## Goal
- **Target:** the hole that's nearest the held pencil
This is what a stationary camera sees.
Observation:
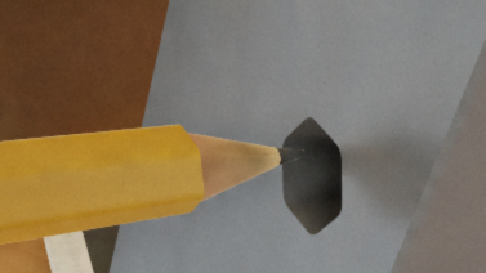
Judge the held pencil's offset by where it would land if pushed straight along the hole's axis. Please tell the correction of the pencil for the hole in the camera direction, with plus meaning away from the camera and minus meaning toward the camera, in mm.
+2 mm
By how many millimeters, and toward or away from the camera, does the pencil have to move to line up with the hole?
2 mm away from the camera.
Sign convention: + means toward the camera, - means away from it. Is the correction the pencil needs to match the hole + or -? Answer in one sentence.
The correction is -.
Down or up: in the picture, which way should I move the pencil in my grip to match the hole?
down
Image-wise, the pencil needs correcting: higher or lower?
Lower
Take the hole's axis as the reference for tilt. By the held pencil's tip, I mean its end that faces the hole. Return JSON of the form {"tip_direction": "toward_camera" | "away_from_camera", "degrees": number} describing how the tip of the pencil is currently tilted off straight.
{"tip_direction": "toward_camera", "degrees": 3}
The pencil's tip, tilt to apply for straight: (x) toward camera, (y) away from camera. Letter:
y
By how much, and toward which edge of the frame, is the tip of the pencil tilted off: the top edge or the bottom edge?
3° toward the top edge
